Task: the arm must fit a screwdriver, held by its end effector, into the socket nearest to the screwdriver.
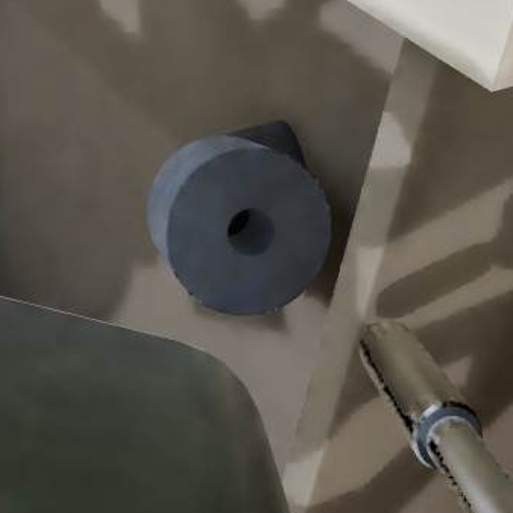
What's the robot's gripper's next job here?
Swing the screwdriver's back end 6° right and 3° up in the image, pivoting on its leading end. Then push it straight in.

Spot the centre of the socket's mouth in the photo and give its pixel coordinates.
(251, 232)

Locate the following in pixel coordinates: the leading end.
(372, 325)

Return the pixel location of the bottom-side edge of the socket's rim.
(251, 255)

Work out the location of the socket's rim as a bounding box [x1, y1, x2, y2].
[227, 208, 274, 255]

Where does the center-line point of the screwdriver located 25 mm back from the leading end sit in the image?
(408, 378)

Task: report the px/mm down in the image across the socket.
3.8

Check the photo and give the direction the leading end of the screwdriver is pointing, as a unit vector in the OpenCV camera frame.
[-0.19, -0.10, 0.98]

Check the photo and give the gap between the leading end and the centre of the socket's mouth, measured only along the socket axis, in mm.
100.3

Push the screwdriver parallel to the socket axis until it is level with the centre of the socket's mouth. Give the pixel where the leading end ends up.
(250, 231)
